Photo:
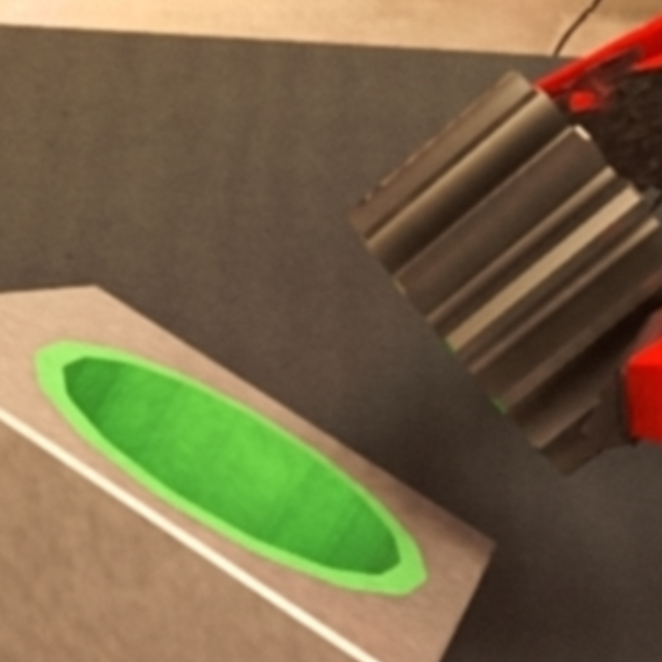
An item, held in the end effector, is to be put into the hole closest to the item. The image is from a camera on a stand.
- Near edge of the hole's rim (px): (193, 505)
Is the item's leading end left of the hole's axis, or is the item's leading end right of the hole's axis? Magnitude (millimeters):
15.4 mm right
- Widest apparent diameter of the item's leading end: 344 px
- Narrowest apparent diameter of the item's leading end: 18 px
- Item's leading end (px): (456, 344)
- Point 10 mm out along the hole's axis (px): (277, 385)
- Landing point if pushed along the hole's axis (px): (366, 489)
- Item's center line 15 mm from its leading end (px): (554, 264)
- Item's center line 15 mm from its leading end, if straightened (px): (523, 238)
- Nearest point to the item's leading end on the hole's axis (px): (330, 296)
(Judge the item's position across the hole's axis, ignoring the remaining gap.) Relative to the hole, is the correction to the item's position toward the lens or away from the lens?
Toward the lens
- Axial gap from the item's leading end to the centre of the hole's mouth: 21.6 mm
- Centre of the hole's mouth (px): (233, 459)
